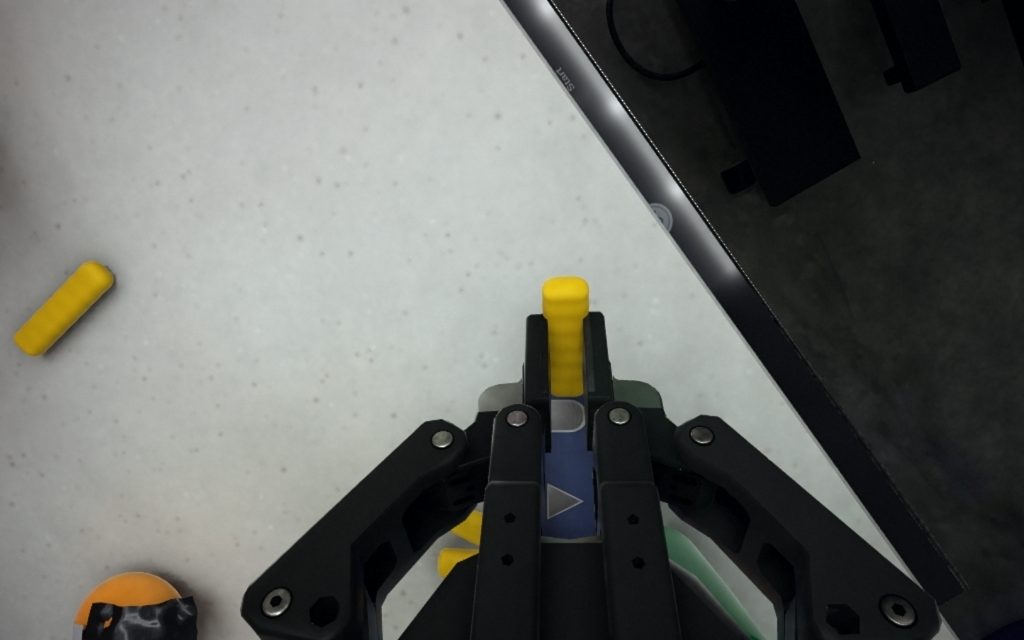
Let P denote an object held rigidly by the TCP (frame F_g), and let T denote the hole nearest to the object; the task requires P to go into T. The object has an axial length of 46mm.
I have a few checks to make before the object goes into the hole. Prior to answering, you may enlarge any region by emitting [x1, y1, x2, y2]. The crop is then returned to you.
[460, 250, 670, 460]
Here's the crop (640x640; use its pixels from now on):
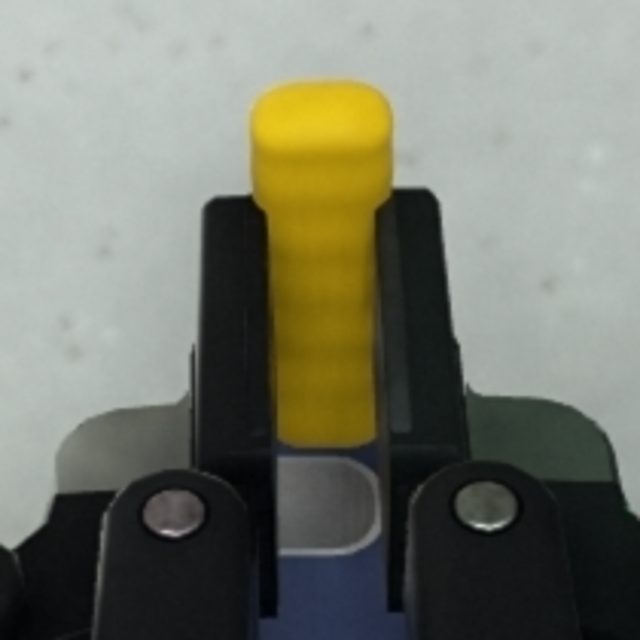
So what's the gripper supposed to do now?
Shift the object 2.9 mm left and 2.2 mm to the near side. Then slide it straight in.
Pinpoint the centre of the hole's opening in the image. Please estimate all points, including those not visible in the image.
[299, 504]
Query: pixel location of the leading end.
[325, 428]
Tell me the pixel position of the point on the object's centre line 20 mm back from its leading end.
[324, 295]
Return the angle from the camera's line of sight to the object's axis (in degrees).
43°
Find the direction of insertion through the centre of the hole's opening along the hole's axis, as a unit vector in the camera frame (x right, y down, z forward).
[0.05, 0.76, 0.65]
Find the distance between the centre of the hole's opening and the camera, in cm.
21.4 cm
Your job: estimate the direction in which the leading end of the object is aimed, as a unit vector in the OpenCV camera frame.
[0.07, 0.76, 0.65]
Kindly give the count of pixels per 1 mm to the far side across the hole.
6.8
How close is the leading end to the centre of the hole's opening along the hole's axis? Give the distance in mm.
10.1 mm
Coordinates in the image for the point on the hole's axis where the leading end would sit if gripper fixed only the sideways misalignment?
[298, 443]
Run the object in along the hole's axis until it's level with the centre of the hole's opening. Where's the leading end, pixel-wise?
[325, 489]
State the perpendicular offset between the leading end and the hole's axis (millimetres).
3.7 mm
